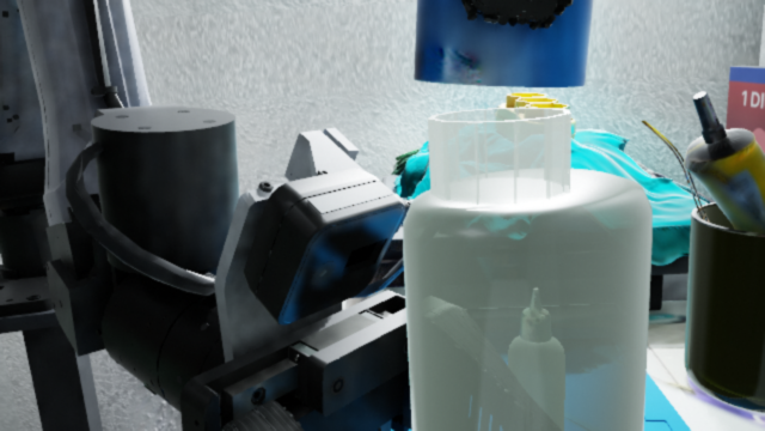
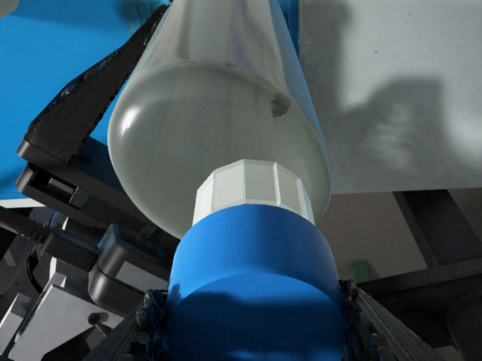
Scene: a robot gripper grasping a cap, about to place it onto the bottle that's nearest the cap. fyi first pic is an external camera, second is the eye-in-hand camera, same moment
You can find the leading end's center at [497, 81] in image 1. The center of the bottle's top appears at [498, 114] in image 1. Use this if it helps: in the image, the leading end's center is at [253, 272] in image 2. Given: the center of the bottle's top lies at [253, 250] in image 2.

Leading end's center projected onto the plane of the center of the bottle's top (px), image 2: [252, 251]
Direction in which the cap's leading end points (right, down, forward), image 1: [-0.03, 0.97, 0.25]

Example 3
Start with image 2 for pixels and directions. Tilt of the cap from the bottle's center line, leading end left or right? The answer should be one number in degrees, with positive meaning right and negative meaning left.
-0.5
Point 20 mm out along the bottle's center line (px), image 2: [255, 314]
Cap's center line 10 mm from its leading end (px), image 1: [500, 36]
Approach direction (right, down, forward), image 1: [0.06, 0.97, 0.24]
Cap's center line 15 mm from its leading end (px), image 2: [255, 319]

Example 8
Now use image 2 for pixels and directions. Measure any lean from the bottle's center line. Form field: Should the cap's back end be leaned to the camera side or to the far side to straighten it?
The back end should be leaned 4.8° to the far side.

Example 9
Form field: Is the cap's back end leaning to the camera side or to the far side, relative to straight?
The back end leans 4.8° to the camera side.

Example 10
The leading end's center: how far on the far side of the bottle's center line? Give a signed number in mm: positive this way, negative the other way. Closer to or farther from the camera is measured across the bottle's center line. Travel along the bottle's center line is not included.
0
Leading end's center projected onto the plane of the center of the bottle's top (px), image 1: [498, 114]
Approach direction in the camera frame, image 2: [0.00, -0.56, 0.83]
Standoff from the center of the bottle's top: 7 mm
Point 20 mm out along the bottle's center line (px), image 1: [497, 23]
